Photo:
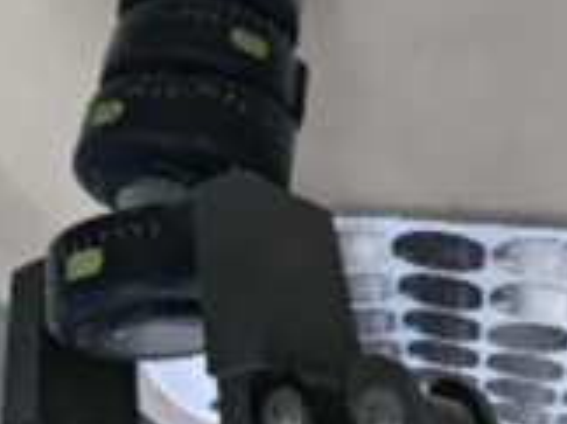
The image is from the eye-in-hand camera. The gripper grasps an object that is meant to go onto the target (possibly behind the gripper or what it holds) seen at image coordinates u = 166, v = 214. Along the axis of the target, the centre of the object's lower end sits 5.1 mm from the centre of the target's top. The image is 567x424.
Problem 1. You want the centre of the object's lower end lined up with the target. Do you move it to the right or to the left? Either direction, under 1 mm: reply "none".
none

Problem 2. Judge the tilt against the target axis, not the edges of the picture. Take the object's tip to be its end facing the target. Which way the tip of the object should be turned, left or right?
It should be turned to the right.

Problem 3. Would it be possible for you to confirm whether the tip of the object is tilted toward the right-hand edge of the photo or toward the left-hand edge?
It is tilted toward the left-hand edge.

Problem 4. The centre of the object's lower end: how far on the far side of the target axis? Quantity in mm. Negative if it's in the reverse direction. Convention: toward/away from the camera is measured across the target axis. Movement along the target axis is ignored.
-1.6

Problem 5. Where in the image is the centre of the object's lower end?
(161, 244)

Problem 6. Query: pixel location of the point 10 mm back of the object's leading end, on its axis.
(169, 321)

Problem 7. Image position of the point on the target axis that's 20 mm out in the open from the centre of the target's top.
(136, 362)

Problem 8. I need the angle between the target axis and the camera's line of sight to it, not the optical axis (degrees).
67°

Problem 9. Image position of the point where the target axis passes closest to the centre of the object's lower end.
(159, 249)
